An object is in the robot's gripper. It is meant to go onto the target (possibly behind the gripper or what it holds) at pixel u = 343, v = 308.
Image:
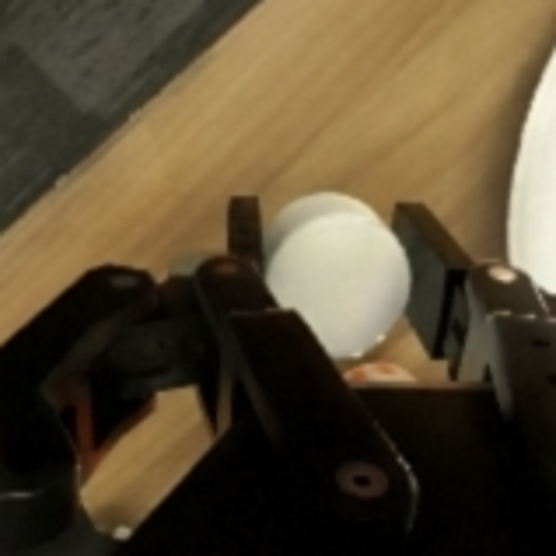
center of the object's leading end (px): (324, 258)
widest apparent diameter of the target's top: 111 px
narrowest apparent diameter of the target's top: 100 px
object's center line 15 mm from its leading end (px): (335, 279)
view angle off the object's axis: 21°
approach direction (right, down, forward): [-0.14, -0.22, 0.96]
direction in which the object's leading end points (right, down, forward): [-0.02, -0.28, 0.96]
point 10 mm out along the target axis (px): (355, 322)
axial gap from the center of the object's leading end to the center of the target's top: 10 mm
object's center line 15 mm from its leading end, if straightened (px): (343, 276)
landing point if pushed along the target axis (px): (313, 248)
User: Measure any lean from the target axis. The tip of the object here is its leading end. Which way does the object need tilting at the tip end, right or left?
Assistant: Left
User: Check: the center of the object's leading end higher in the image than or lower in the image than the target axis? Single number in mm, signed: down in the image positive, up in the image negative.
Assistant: -17
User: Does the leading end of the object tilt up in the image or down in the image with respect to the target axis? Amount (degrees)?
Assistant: 3° up
